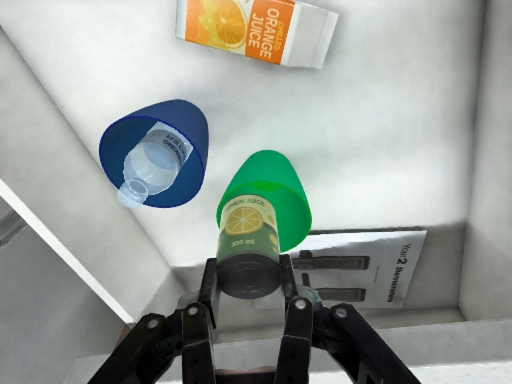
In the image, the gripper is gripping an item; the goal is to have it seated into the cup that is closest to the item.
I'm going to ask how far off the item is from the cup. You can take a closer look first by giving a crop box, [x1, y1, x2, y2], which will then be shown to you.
[160, 110, 380, 330]
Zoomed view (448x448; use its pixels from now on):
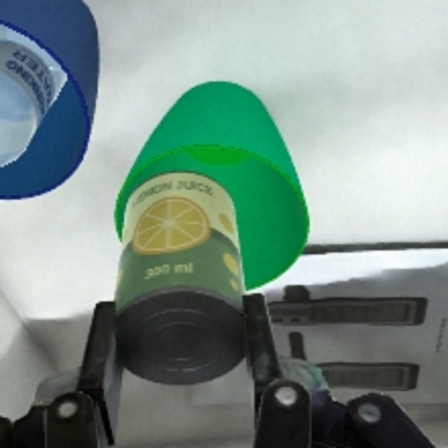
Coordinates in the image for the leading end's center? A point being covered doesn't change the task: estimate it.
(180, 213)
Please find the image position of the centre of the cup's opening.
(210, 227)
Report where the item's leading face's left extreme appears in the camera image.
(125, 210)
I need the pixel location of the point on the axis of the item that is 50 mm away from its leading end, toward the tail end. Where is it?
(180, 311)
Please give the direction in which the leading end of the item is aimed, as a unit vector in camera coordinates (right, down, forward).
[-0.02, -0.56, 0.83]
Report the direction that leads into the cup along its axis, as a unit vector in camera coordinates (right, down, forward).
[0.08, -0.57, 0.82]
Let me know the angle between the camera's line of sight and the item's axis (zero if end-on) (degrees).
39°
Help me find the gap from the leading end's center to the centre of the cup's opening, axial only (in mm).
3.1 mm
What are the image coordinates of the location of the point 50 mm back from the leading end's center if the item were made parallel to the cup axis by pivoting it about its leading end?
(164, 313)
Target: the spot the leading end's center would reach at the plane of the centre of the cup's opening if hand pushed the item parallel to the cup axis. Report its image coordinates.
(181, 208)
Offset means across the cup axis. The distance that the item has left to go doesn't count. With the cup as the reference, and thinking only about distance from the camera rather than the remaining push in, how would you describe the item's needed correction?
Further from the camera
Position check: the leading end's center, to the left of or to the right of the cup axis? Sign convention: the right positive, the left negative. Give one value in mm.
-12.6
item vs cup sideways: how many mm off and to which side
12.6 mm, left
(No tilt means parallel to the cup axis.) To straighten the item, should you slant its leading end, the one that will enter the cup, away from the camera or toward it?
toward
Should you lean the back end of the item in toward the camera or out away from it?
away
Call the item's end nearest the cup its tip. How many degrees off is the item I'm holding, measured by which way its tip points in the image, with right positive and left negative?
-6°
